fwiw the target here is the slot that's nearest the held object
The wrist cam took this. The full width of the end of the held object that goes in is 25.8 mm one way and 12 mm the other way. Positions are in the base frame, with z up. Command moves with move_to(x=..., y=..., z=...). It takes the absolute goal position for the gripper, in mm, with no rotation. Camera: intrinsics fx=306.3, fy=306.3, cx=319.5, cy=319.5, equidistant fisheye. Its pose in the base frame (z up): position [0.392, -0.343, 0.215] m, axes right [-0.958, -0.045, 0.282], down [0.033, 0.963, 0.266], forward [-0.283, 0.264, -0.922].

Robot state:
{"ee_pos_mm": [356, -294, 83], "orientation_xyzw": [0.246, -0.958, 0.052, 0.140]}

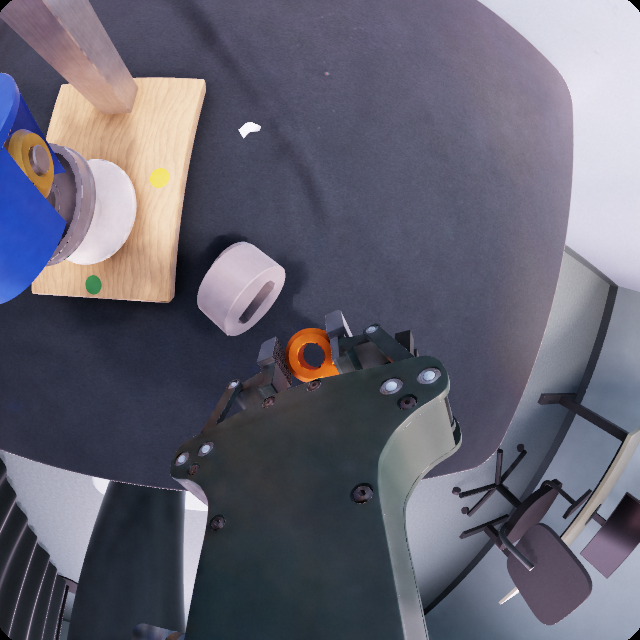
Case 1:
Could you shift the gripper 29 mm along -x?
move_to(x=327, y=-294, z=83)
